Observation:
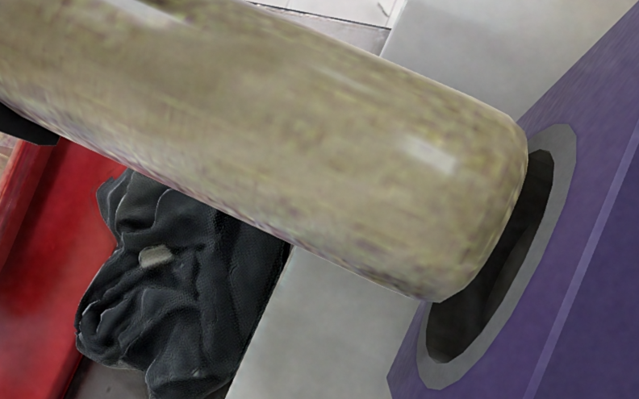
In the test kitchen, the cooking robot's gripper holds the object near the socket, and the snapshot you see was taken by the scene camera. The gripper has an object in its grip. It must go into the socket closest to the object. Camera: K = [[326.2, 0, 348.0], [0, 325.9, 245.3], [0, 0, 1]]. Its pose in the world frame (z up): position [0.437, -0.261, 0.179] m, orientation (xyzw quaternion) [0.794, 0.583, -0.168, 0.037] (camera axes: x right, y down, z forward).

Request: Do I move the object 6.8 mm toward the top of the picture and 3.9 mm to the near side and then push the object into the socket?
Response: Not yet. That move goes the wrong way. Move the object 6.8 mm toward the bottom of the picture and 3.9 mm to the near side. Then guide it straight in.

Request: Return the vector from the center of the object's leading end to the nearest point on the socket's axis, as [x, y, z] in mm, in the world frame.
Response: [5.9, -4.4, 2.6]

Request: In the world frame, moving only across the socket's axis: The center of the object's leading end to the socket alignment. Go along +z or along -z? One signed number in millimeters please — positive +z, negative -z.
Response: +2.6

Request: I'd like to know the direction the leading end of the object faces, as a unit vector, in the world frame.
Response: [0.65, 0.71, -0.27]

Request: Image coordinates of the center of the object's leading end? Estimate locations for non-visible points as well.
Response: x=485, y=227

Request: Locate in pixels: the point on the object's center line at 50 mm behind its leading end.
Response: x=294, y=142

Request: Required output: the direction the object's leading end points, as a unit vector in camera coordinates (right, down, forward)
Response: [0.90, 0.42, -0.07]

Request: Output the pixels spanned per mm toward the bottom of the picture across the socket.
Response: 4.5

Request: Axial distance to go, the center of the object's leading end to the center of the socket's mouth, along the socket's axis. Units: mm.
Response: 0.3 mm

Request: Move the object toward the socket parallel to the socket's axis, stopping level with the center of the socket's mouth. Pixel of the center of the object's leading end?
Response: x=486, y=227

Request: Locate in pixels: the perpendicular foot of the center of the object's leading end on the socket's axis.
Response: x=475, y=256

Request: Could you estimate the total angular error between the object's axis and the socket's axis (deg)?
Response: 0°
